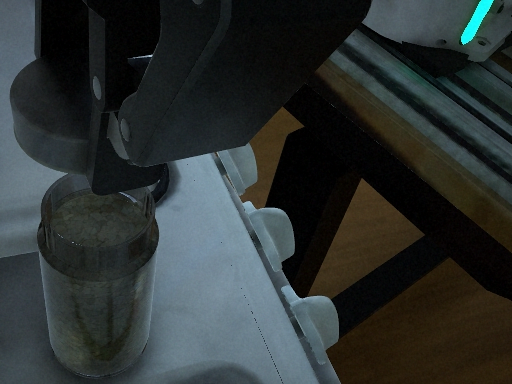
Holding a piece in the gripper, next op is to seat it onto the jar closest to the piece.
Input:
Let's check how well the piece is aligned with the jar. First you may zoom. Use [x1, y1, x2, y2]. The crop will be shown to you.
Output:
[0, 50, 260, 310]
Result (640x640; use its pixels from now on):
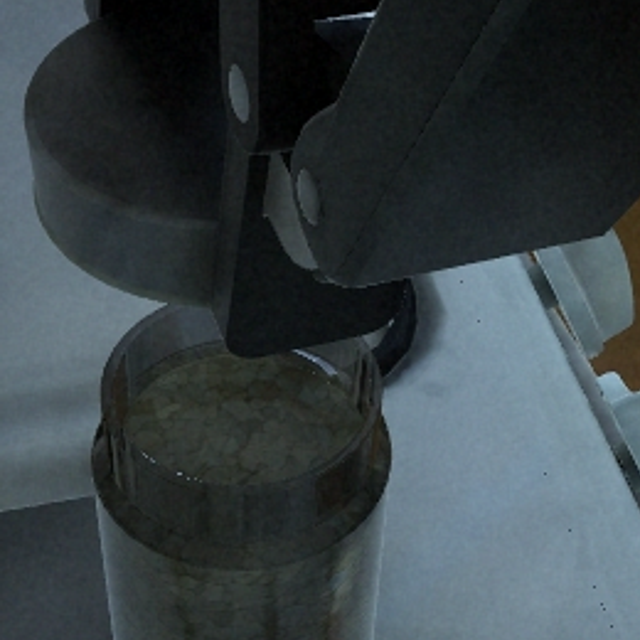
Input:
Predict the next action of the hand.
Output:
Swing the piece's rear end 2° to the right, pivoting on its leading end. Shift the piece 2 mm to the right and 6 mm nearer to the camera. Then push it straight on.
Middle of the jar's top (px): (244, 384)
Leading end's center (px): (224, 182)
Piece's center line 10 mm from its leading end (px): (220, 121)
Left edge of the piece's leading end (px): (34, 186)
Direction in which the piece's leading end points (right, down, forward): [-0.14, 0.68, 0.72]
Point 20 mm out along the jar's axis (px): (243, 284)
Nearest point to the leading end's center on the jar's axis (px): (242, 213)
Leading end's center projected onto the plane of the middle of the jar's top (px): (228, 355)
